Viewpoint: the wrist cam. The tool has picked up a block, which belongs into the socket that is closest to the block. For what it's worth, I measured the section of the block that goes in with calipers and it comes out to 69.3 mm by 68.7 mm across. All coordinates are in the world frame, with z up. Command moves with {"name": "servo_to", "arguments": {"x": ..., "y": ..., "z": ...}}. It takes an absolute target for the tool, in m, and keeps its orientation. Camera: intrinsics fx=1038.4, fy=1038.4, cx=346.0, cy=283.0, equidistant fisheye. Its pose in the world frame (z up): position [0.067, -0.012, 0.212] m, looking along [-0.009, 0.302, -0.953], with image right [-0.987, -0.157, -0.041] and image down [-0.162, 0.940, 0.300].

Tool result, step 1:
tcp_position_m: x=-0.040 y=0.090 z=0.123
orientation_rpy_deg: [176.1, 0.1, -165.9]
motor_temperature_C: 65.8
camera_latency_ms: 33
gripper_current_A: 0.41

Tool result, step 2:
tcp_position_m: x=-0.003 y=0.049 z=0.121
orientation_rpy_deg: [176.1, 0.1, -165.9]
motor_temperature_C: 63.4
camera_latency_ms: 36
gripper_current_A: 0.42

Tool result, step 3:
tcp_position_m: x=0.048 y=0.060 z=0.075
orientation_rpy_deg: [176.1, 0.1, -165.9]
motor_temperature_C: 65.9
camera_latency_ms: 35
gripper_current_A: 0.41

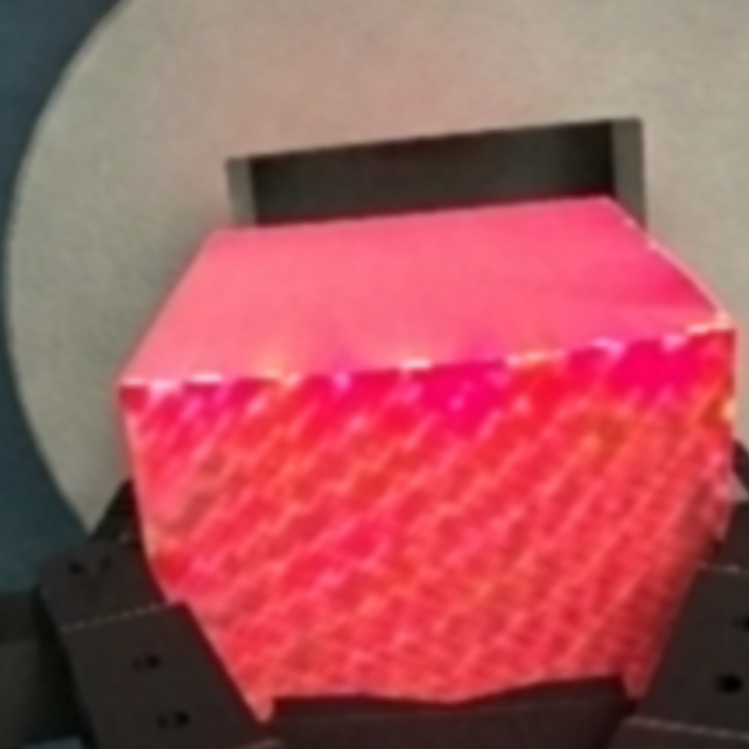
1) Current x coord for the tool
0.048

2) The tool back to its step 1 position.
{"name": "servo_to", "arguments": {"x": -0.040, "y": 0.090, "z": 0.123}}
